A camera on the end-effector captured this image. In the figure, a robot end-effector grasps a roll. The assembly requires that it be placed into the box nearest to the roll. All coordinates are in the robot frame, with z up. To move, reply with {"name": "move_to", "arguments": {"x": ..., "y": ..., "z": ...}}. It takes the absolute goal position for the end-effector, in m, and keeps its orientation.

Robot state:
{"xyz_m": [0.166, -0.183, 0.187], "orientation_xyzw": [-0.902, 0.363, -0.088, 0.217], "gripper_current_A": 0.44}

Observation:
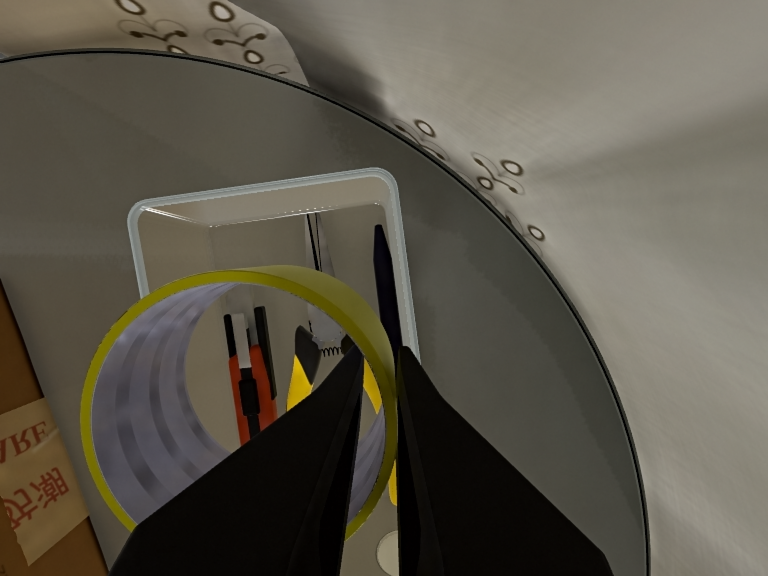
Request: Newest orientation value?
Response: [-0.902, 0.363, -0.088, 0.217]
